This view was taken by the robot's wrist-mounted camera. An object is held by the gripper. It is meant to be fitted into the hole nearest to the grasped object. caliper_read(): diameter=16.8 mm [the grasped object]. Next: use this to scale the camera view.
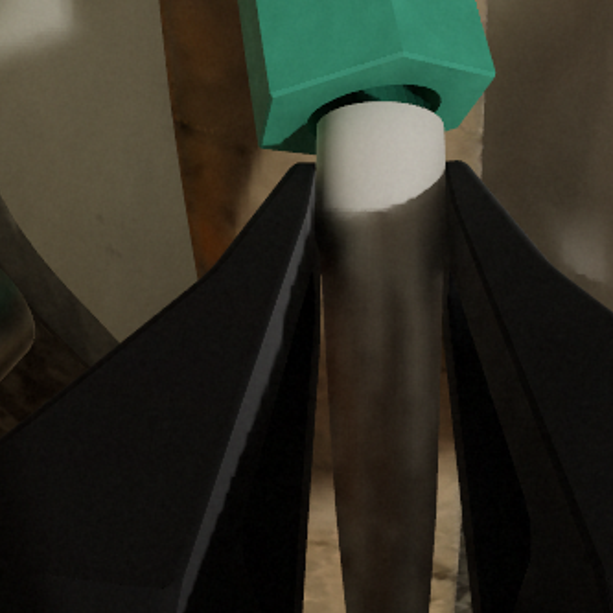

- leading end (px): [380, 129]
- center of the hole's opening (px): [374, 114]
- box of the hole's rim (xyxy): [306, 84, 440, 141]
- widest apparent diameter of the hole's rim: 137 px
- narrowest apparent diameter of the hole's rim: 50 px
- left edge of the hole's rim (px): [307, 128]
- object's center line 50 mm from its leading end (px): [386, 519]
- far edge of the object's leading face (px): [384, 153]
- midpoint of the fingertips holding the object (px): [379, 196]
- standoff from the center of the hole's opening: 0.31 cm
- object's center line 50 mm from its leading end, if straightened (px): [464, 508]
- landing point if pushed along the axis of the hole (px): [375, 108]
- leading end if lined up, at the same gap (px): [378, 135]

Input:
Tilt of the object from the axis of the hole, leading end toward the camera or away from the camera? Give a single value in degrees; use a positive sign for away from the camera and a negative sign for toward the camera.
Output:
4

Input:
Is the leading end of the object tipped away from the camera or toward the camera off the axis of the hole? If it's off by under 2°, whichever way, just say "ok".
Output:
away

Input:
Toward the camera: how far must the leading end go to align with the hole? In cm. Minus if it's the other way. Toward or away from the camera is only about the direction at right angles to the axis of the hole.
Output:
-0.22

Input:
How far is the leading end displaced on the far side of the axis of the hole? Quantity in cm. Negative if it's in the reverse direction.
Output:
-0.22

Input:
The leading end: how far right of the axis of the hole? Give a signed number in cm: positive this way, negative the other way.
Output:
0.04

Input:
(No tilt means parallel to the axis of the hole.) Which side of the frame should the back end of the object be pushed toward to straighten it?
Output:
Right

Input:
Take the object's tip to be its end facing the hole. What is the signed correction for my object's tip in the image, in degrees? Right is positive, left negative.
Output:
-10°
